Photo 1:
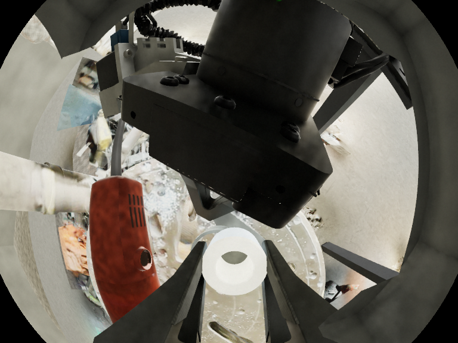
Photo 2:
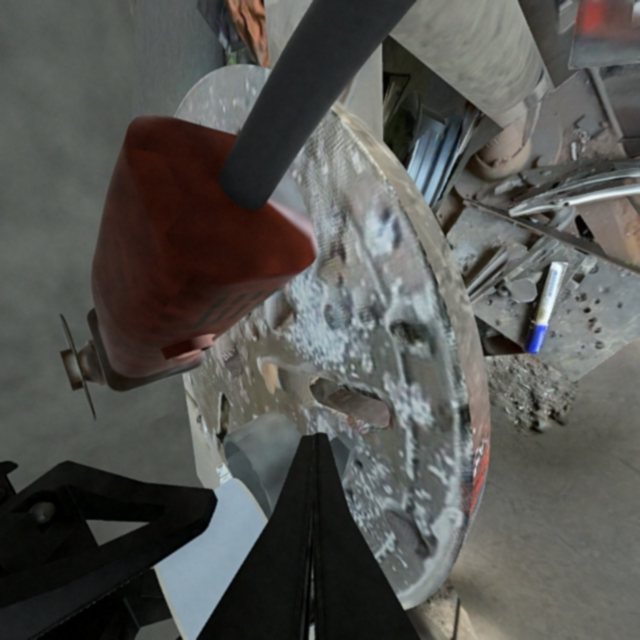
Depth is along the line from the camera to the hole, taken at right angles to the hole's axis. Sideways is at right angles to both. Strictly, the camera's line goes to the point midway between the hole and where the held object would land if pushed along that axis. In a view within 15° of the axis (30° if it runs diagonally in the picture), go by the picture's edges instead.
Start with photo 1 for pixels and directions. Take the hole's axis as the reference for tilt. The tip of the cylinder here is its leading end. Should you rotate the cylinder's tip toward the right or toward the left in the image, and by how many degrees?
Toward the right, 3.3°
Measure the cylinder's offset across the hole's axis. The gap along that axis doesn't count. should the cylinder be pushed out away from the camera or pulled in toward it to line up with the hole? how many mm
pushed out away from the camera, 8 mm
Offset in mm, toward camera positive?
8 mm
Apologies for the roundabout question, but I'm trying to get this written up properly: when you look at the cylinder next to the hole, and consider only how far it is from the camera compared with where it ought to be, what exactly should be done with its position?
Move it farther from the camera
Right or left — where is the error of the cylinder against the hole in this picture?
Right
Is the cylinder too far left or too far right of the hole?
right
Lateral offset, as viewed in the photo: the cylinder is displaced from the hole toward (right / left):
Right
